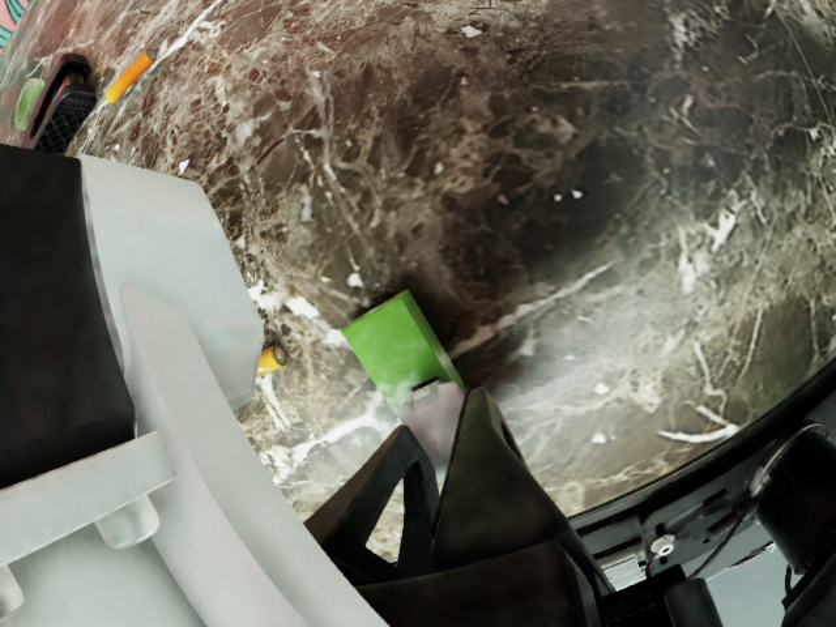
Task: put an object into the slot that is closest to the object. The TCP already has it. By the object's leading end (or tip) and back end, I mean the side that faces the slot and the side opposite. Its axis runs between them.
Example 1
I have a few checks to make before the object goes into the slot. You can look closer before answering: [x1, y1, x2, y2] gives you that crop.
[370, 330, 510, 470]
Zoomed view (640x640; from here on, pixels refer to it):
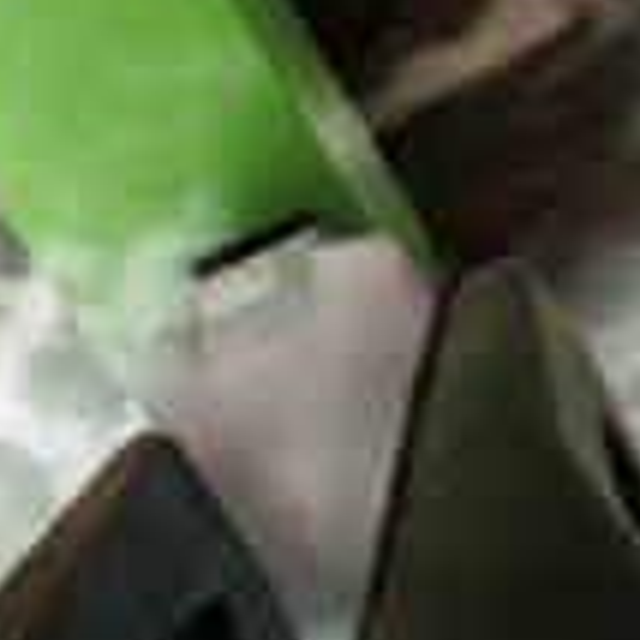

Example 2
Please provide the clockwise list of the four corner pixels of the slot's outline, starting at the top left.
[192, 264], [309, 208], [335, 251], [219, 305]

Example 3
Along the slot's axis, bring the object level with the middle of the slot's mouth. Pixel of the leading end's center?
[275, 228]

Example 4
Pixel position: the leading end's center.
[266, 258]

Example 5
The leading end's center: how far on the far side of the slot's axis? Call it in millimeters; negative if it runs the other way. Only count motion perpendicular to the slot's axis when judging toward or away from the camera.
-3.0

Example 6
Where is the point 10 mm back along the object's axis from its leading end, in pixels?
[248, 314]

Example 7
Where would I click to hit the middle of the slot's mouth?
[263, 258]

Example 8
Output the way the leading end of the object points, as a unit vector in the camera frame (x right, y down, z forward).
[0.16, -0.23, 0.96]

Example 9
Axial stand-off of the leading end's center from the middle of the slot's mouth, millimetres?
5.9 mm
